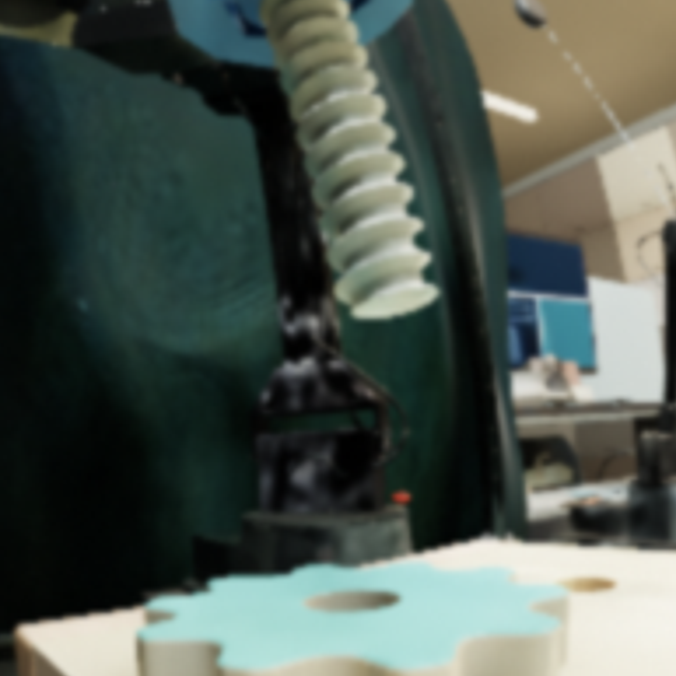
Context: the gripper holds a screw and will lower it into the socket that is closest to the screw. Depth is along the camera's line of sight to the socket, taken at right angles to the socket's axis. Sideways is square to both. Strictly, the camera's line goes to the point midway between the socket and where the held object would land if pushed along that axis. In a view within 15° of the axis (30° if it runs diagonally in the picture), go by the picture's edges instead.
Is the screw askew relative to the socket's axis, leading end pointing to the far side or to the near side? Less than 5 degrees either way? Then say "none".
none
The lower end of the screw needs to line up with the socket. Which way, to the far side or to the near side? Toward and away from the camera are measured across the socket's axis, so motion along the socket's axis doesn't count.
far side
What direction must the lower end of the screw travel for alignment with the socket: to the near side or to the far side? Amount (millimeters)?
far side, 5.4 mm
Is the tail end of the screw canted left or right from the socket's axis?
left
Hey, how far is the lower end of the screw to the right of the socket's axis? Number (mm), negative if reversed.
7.7
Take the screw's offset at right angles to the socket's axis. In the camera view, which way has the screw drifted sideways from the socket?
To the right
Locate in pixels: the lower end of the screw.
[395, 309]
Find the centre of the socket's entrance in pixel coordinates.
[351, 599]
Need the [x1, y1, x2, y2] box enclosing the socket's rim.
[302, 589, 400, 611]
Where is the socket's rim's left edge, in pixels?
[302, 601]
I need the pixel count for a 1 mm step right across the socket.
8.2
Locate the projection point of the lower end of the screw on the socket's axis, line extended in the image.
[331, 324]
